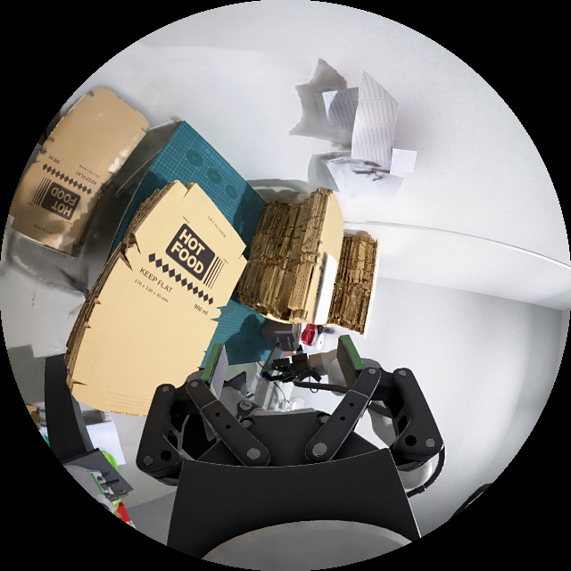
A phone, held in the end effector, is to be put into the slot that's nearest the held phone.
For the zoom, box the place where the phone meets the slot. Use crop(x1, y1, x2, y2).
crop(230, 320, 330, 420)
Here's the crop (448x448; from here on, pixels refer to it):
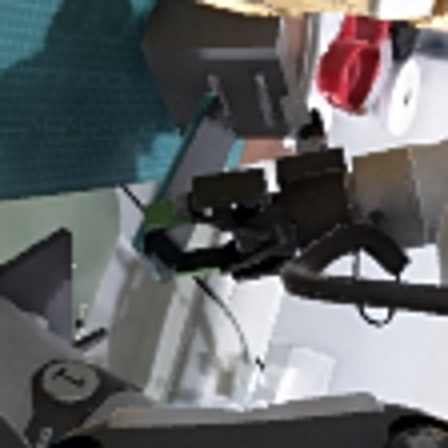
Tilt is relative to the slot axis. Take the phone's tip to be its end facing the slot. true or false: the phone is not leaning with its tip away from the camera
true
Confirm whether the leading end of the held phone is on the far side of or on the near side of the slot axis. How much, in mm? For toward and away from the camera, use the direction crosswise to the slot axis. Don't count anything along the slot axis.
Unclear from this view: somewhere between 7.0 mm to the near side and 21.0 mm to the far side. A closer look or another angle would help.
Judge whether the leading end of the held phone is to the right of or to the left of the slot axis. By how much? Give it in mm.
Can't tell exactly from this view: somewhere between 8.0 mm left and 8.0 mm right. A closer look or another angle would help.
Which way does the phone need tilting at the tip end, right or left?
Left
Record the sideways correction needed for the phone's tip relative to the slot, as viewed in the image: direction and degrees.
Left, 13°
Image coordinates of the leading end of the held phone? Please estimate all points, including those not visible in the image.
[223, 112]
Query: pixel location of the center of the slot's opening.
[221, 101]
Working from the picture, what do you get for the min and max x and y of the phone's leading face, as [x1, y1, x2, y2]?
[209, 89, 236, 133]
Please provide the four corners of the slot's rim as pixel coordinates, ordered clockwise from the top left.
[206, 75], [217, 74], [236, 126], [226, 126]
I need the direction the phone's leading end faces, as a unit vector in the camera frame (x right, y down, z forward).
[0.36, -0.63, 0.69]
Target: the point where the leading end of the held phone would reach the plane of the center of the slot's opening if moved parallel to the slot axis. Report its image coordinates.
[224, 103]
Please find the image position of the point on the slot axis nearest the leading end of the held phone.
[220, 110]
